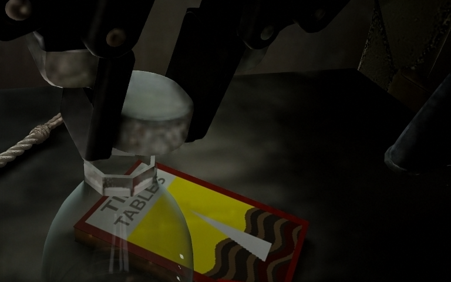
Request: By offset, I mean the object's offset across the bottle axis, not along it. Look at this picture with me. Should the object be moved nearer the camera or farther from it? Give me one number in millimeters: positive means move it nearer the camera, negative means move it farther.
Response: -5.4 mm

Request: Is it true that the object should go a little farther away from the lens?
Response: Yes

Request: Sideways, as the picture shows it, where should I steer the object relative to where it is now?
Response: Further left

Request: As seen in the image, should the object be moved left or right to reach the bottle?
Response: Left

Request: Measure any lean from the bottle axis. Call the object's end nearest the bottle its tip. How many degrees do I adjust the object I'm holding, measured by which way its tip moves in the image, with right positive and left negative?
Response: 6°
